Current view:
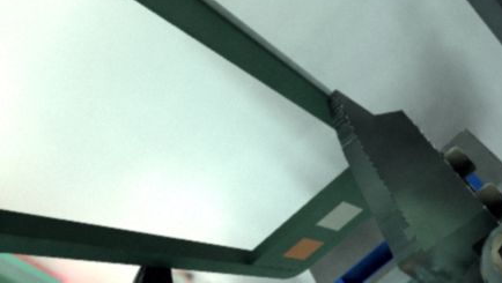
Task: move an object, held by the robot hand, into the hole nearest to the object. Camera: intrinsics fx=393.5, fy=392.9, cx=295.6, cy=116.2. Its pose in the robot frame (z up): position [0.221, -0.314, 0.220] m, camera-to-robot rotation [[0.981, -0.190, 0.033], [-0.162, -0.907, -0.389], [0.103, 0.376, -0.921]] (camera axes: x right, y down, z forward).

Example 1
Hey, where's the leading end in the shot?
(353, 222)

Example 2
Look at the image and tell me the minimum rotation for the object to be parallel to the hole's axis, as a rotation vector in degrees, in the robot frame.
[3, 3, -1]

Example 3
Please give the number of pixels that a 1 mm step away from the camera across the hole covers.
2.1

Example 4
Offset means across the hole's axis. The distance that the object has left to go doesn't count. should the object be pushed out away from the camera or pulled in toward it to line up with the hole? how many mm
pulled in toward the camera, 10.9 mm

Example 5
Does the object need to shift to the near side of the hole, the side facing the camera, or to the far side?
near

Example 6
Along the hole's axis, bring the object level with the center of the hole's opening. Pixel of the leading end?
(383, 230)

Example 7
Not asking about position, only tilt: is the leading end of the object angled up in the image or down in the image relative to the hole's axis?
Down

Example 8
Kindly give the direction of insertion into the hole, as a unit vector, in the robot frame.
[0.49, -0.68, -0.55]

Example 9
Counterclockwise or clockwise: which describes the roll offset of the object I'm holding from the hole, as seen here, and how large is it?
Clockwise, 2°.

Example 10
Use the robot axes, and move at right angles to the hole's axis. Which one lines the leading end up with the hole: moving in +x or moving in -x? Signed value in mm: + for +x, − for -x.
+8.1

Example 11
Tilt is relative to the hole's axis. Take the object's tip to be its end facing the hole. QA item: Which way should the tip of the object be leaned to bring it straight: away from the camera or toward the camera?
The tip should be leaned 5° away from the camera.

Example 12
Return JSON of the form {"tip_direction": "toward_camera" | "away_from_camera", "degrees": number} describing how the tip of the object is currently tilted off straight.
{"tip_direction": "toward_camera", "degrees": 5}

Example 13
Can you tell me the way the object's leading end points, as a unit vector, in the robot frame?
[0.53, -0.70, -0.47]

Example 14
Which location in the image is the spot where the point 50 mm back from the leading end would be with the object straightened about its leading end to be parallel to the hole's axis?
(290, 205)

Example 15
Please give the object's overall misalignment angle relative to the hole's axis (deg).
5°
